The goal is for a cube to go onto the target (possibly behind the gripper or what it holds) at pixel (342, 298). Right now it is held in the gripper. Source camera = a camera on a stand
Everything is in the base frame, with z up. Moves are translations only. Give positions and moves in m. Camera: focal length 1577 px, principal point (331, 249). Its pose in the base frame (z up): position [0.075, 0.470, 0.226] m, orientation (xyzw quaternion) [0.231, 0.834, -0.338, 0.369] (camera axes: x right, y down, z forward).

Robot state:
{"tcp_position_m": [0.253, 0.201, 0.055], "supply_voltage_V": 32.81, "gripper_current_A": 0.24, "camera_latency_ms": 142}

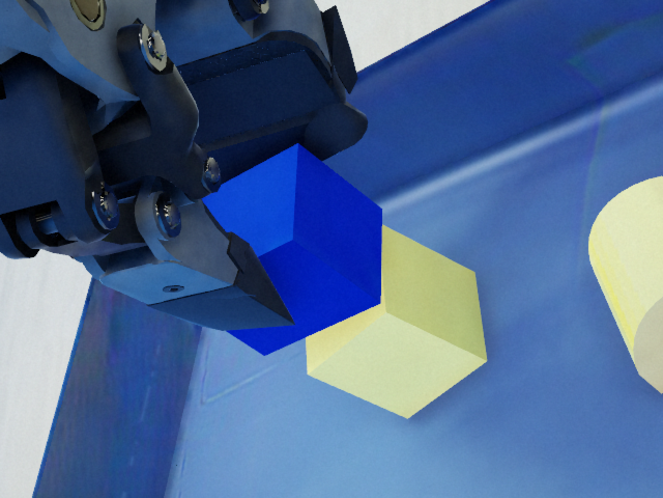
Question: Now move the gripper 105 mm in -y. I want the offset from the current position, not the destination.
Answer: [0.000, -0.105, 0.000]
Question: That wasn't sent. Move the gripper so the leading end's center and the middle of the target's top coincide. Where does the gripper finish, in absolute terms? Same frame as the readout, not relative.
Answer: [0.252, 0.205, 0.051]
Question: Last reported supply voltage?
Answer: 32.81 V
